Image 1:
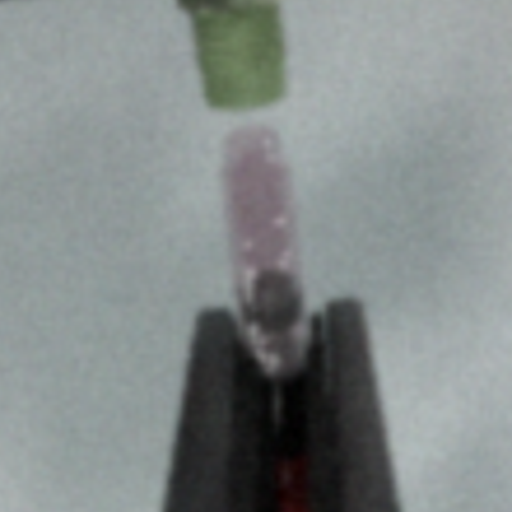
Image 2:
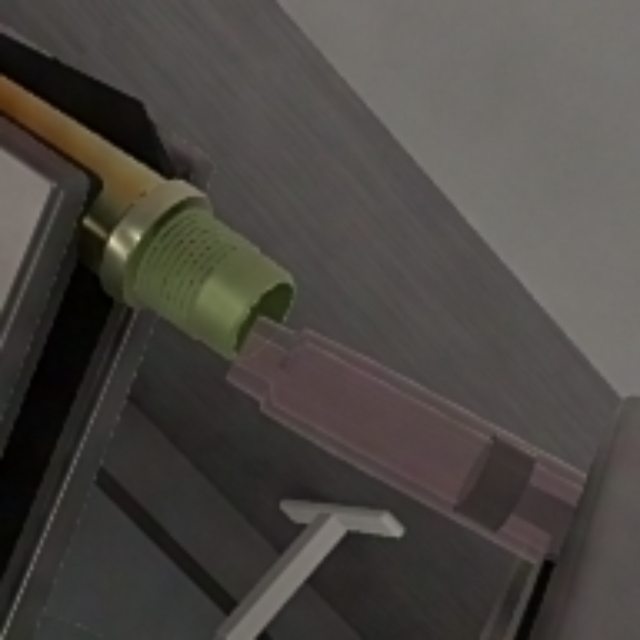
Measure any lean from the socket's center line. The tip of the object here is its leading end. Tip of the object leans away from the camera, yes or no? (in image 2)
No
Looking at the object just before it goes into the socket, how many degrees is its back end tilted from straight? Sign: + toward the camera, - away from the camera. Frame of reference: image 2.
-20°
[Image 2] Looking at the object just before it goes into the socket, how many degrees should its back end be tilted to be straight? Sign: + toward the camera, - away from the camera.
+20°
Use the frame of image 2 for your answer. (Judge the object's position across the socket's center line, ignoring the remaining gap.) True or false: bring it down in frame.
False
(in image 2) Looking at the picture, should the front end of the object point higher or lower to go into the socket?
higher
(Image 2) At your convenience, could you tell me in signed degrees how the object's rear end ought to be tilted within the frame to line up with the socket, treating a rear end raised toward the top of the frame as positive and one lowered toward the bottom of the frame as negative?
-7°
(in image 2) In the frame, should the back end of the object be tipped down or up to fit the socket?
down
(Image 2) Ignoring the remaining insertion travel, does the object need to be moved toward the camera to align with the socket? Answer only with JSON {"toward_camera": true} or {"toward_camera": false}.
{"toward_camera": false}
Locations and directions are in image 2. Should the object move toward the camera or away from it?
away
